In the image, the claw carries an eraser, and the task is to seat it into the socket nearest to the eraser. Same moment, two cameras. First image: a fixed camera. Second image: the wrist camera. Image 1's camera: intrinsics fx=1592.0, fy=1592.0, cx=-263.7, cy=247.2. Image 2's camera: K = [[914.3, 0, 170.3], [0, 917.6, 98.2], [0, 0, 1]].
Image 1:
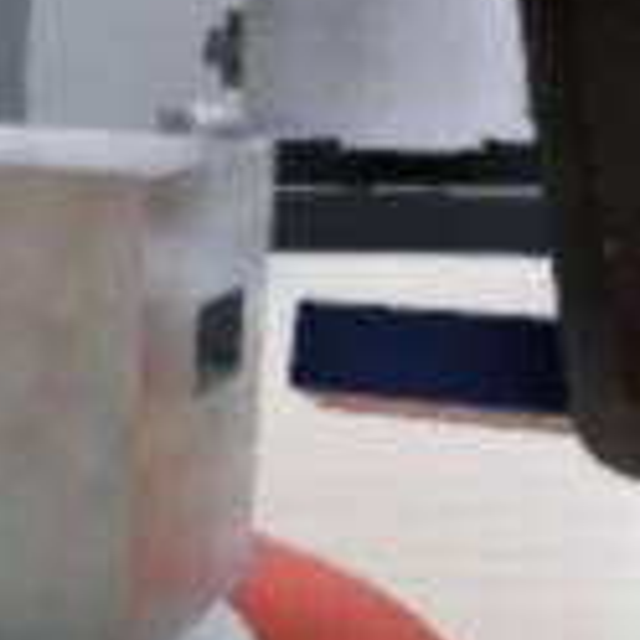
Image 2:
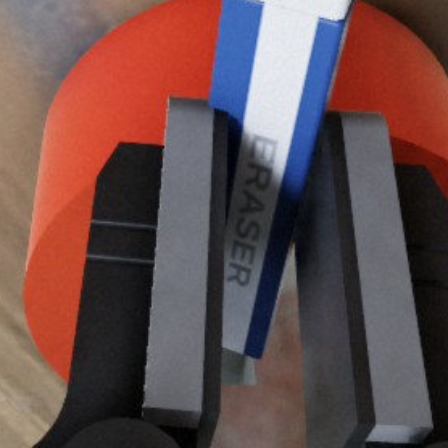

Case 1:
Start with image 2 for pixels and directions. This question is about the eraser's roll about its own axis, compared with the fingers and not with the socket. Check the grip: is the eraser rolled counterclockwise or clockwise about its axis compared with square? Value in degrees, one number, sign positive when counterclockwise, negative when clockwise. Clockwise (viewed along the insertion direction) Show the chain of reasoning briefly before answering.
Across its leading end, its midline runs from (184, 312) to (267, 341)
Square in the fingers, that would run from (182, 323) to (269, 330)
So it's rolled about 18° clockwise
=> -18
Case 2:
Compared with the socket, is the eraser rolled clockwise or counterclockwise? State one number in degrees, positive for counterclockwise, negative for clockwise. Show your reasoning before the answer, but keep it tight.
Across its leading end, its midline runs from (184, 312) to (267, 341)
Matched to the socket, that would run from (182, 325) to (269, 328)
So it's rolled about 21° clockwise
=> -21
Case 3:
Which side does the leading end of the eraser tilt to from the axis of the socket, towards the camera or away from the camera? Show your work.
If it were straight, the eraser would be seen about 38° from end-on
It's seen about 36° from end-on
Its rear end leans 38 - 36 = 2° towards the camera, so its leading end points away from the camera
=> away
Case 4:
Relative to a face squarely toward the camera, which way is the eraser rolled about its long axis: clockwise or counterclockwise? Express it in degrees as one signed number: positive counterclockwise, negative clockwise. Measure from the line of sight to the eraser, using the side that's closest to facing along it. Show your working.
Across its leading end, its midline runs from (184, 312) to (267, 341)
Square to the camera, that would run from (183, 317) to (268, 336)
So it's rolled about 8° clockwise
=> -8
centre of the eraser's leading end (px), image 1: (307, 355)
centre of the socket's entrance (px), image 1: (219, 340)
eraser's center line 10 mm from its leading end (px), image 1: (436, 366)
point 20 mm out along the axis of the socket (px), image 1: (468, 371)
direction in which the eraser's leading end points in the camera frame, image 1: [-0.83, -0.06, 0.55]
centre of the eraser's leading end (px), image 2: (225, 326)
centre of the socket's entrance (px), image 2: (209, 359)
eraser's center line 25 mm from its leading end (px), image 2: (248, 208)
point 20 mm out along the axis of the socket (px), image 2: (225, 269)
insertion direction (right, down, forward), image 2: [-0.08, 0.77, 0.63]
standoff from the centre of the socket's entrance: 7.8 mm
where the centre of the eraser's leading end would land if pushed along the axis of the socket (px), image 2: (219, 359)
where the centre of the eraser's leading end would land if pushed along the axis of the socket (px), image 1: (214, 343)
